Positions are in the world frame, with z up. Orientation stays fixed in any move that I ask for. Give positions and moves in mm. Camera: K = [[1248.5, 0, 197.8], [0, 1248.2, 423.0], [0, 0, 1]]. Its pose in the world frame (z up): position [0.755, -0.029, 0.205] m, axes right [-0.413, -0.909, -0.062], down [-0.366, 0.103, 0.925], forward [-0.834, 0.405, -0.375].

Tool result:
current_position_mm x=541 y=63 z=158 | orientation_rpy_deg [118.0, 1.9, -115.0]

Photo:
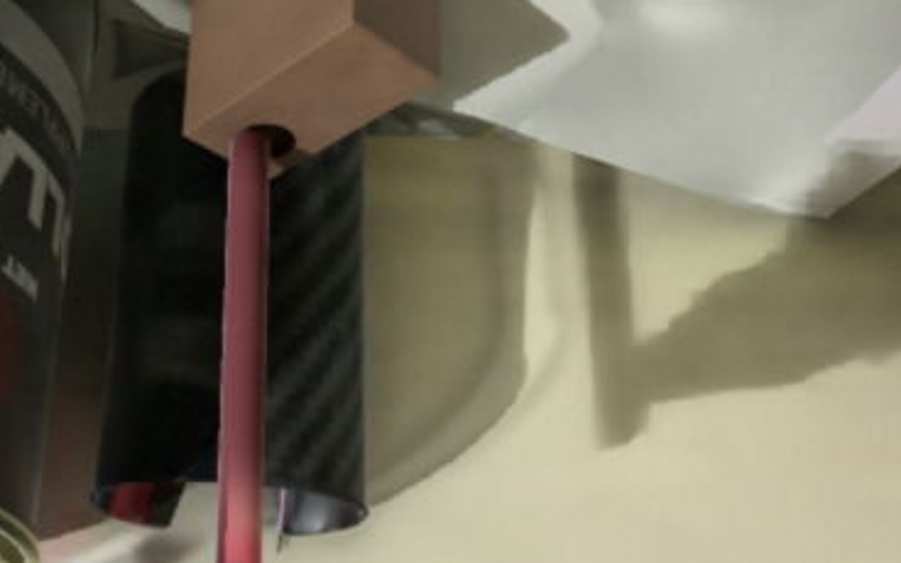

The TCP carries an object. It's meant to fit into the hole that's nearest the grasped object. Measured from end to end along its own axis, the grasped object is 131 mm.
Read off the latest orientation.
[118.0, 1.9, -115.0]
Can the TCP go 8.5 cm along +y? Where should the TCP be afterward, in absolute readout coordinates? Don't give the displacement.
x=541 y=148 z=158
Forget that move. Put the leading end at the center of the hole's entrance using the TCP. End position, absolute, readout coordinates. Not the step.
x=538 y=61 z=157
